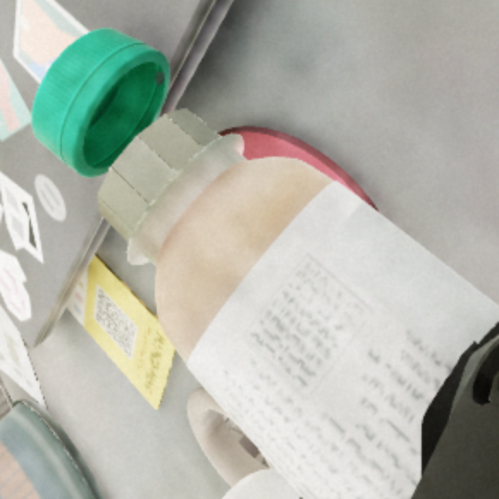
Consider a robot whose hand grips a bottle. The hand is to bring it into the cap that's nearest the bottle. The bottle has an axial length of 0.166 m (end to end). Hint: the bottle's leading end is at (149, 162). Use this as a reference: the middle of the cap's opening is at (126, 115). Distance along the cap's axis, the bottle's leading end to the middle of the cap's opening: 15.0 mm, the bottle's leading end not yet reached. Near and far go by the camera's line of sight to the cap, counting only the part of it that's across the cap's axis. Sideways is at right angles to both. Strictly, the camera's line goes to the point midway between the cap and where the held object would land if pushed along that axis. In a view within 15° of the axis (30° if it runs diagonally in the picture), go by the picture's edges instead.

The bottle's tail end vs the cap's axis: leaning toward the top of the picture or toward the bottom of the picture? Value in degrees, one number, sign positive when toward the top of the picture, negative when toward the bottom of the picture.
-8

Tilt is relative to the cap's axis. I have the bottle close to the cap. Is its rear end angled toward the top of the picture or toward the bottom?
Bottom

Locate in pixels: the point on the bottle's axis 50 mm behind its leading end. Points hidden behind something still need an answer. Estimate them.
(302, 304)

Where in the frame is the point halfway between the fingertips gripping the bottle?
(432, 394)

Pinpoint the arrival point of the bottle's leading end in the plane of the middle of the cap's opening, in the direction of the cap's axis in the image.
(107, 133)
